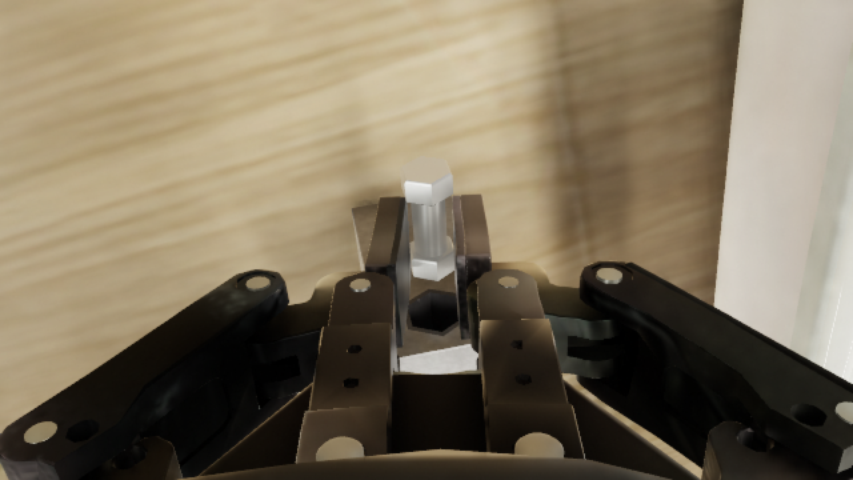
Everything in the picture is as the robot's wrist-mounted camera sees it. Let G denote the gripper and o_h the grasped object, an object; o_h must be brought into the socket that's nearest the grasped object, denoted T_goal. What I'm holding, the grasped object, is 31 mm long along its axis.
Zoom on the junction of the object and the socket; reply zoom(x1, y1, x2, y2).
zoom(310, 140, 560, 390)
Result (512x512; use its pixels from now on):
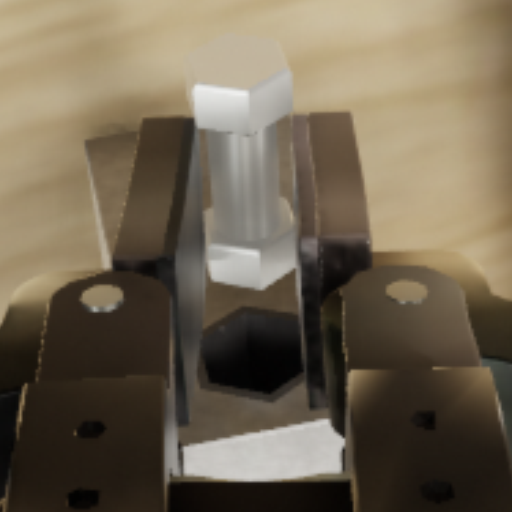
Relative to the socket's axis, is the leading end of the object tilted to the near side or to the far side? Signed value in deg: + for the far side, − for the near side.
1
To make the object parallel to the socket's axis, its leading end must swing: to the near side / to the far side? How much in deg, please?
Near side, 1 degree
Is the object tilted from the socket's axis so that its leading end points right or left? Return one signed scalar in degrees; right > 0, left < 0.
0
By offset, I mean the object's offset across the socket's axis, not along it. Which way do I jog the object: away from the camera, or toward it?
toward
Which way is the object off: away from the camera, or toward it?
away
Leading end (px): x=251, y=259
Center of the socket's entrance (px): x=257, y=352
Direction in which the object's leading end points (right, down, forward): [0.06, 0.77, 0.63]
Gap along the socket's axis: 10 mm
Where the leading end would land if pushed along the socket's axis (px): x=255, y=317
